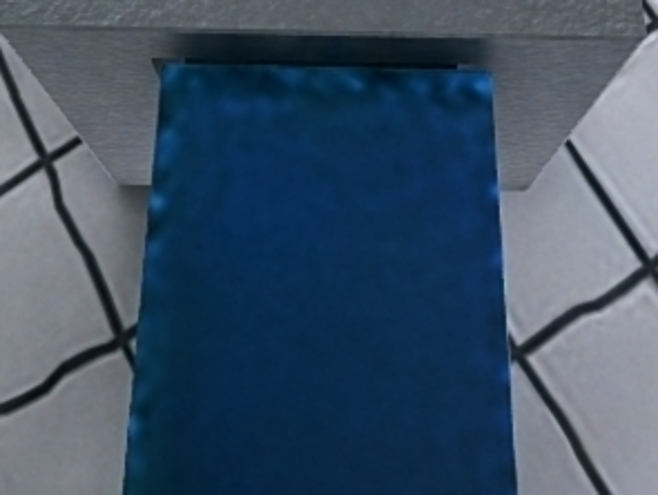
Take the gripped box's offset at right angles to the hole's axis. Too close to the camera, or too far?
Too close.

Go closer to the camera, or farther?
Farther.

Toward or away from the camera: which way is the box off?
Toward the camera

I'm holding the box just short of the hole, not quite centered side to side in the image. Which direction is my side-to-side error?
Rightward.

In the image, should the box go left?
Yes
